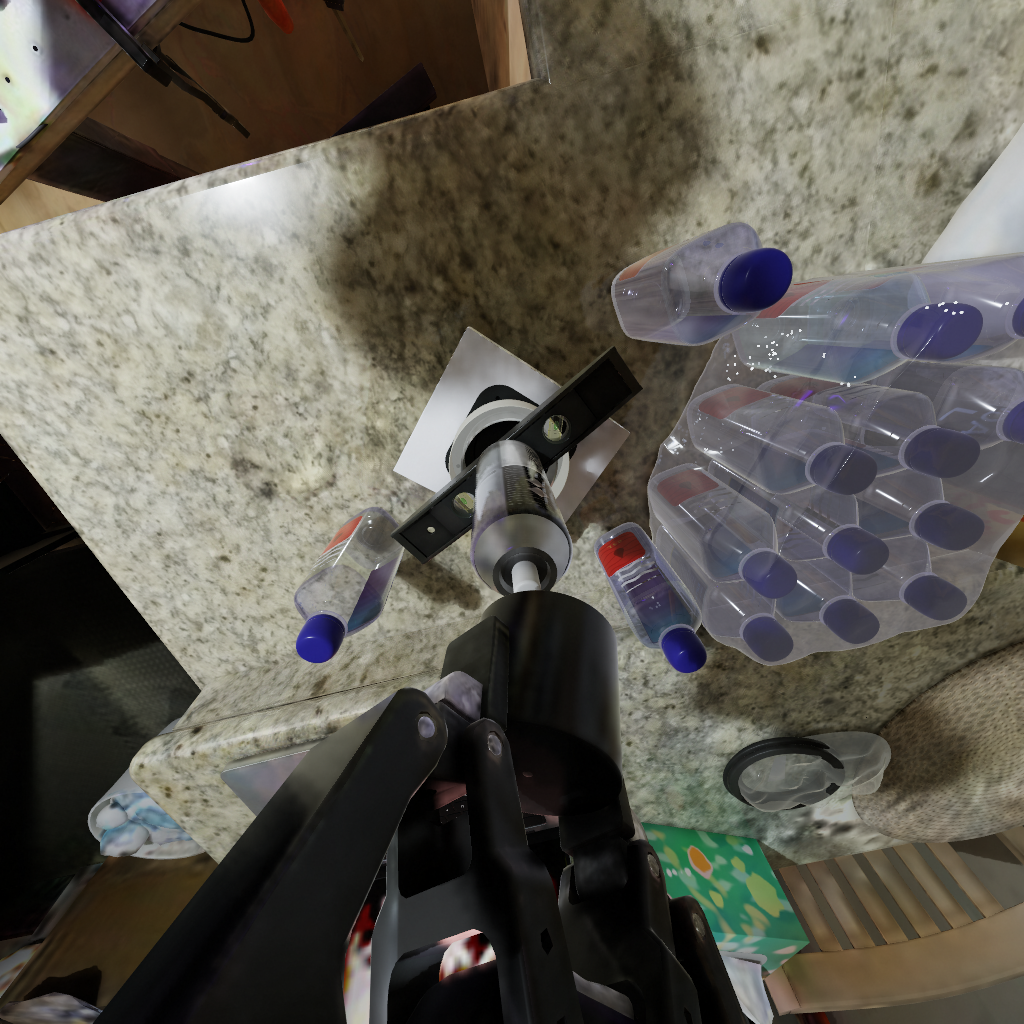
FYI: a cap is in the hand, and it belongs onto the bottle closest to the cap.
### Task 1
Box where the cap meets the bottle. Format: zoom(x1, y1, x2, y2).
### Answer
zoom(410, 500, 650, 740)
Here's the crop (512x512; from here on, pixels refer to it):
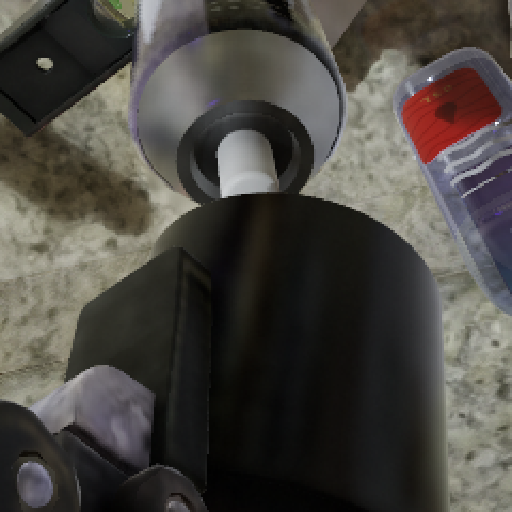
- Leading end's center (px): [289, 301]
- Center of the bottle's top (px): [251, 198]
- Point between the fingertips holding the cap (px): [264, 373]
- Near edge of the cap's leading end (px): [267, 191]
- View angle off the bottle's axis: 36 deg
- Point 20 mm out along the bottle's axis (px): [261, 264]
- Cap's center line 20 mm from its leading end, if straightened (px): [306, 392]
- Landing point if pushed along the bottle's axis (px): [271, 205]
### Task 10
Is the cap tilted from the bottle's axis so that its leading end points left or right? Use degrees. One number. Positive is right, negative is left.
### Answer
15
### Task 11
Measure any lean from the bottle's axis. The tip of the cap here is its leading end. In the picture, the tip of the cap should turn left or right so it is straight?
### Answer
left
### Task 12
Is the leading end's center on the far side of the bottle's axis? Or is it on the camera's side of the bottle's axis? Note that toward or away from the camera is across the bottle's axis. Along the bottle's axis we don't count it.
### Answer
Far side
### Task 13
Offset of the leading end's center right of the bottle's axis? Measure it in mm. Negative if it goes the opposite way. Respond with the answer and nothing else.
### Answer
3.8
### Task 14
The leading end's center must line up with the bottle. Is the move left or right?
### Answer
Left
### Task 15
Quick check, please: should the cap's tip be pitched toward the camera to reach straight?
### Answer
No
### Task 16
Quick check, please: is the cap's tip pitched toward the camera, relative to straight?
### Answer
Yes
